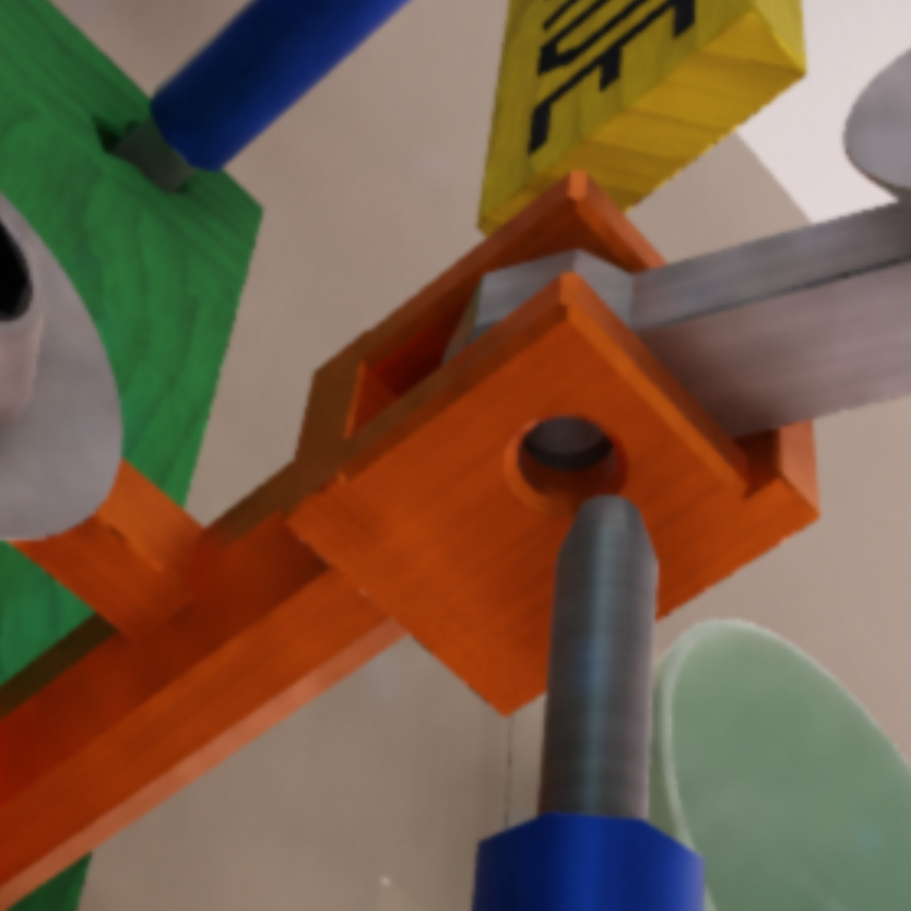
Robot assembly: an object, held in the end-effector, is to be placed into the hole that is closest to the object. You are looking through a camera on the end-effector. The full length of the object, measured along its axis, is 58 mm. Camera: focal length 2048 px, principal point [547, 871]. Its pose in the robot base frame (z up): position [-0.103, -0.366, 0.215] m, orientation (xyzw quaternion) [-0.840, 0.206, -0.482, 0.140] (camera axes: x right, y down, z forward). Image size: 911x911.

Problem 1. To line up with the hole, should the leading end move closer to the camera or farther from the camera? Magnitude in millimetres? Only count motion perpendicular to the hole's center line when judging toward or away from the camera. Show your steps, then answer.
Leading end at [609, 511], hole at [566, 465]
Gap along the axis ≈ 11.9 mm
Pushed straight in, it lands at [615, 397]
Its miss has a component of 70.4 px closer to the camera
Scale that way ≈ 13.04 px/mm
Offset = 70.4 / 13.04 = 5.4 mm
So: 5.4 mm farther
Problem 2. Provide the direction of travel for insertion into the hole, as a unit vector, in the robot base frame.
[0.77, 0.64, 0.02]
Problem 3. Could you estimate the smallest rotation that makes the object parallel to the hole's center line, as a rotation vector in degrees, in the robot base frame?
[-6, 8, -10]
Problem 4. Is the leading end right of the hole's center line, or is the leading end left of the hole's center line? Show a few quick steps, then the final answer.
Leading end at [609, 511], hole at [566, 465]
Gap along the axis ≈ 11.9 mm
Pushed straight in, it lands at [615, 397]
Its miss has a component of 45.0 px right
Scale that way ≈ 15.51 px/mm
Offset = 45.0 / 15.51 = 2.9 mm
So: right
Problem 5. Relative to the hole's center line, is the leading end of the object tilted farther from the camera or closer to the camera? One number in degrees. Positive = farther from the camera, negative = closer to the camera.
-14
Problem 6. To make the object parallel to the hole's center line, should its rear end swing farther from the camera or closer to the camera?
closer
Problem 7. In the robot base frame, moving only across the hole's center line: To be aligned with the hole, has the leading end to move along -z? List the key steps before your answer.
Move right ≈ -2.9 mm, along [0.43, -0.54, 0.73]
Move farther from the camera ≈ 5.4 mm, along [0.47, -0.55, -0.69]
z: -2.9 × 0.73 + 5.4 × -0.69 = -5.8 mm
So: yes
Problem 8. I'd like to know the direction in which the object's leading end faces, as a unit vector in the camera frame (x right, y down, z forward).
[0.06, -0.87, 0.48]
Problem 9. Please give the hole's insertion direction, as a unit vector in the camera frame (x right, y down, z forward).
[0.05, -0.73, 0.68]
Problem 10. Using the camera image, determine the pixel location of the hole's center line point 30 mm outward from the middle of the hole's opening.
[540, 785]
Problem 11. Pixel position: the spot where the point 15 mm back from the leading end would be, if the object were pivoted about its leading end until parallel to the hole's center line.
[600, 679]
